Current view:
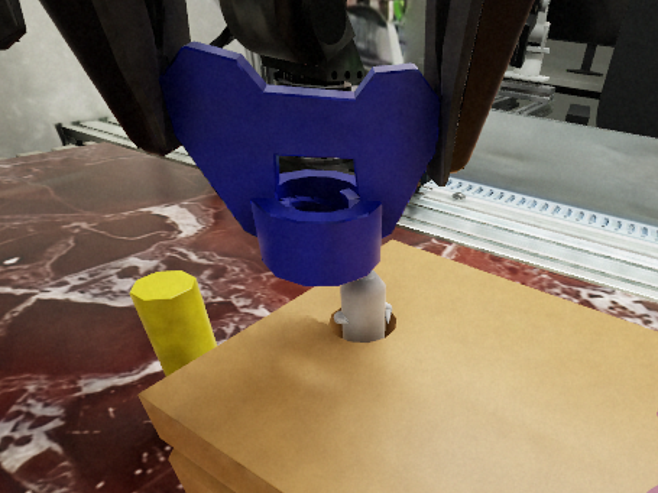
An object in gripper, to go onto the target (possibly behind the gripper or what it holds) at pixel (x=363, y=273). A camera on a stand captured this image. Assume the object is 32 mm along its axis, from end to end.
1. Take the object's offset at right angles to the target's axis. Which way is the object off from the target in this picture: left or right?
left

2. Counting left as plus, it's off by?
7.3 mm

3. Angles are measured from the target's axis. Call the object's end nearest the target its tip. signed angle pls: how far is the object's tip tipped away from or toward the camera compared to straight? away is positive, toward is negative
+4°
